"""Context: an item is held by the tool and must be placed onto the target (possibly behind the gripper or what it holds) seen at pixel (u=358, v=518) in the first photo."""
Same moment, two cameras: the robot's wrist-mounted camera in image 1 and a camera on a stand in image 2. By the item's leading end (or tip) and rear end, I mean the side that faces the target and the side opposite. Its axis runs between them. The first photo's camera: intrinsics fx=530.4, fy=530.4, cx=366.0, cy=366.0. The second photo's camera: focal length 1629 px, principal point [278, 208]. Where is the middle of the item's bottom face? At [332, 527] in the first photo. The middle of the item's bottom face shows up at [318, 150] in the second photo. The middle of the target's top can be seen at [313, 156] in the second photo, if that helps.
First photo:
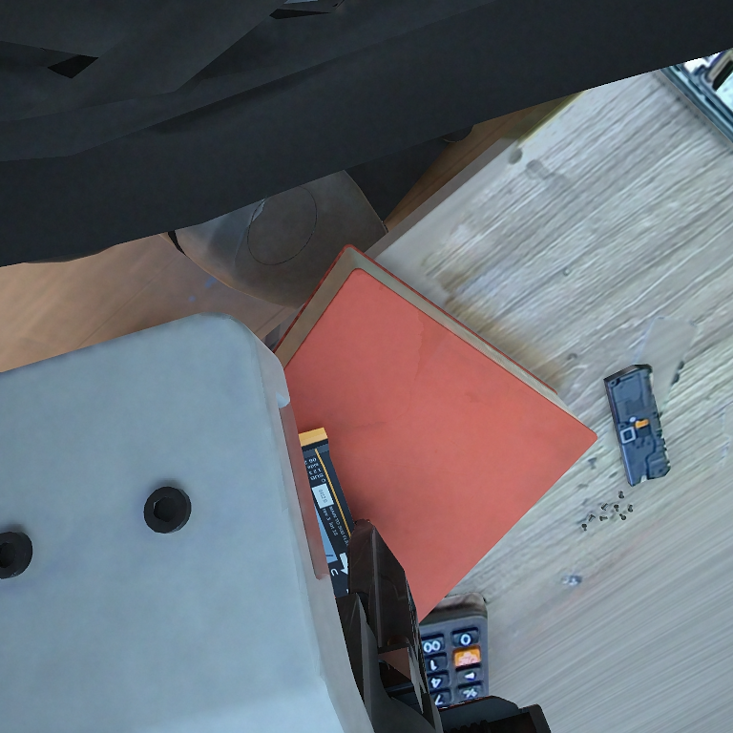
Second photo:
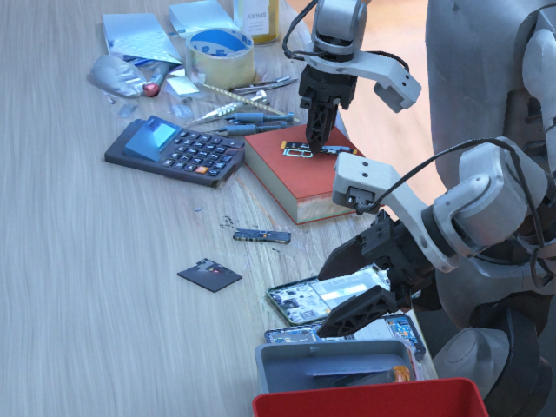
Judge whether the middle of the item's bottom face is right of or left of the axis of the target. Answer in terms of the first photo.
Left

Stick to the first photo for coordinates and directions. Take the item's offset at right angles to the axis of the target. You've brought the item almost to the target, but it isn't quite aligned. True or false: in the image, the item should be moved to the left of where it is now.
False

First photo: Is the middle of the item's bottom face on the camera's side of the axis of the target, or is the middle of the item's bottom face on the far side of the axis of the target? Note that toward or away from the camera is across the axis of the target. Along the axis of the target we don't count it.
Camera's side

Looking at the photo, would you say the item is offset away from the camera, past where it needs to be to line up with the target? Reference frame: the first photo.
No
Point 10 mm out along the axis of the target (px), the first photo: [360, 536]
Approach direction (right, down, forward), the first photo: [-0.11, -0.42, 0.90]
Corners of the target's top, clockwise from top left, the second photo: [243, 136], [329, 118], [387, 178], [296, 198]
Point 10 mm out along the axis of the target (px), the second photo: [314, 149]
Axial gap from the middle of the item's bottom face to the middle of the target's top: 0.0043 m
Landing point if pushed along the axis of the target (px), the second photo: [318, 153]
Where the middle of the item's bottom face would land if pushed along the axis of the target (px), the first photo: [332, 520]

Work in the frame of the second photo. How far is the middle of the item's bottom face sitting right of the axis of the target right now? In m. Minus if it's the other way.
0.0051
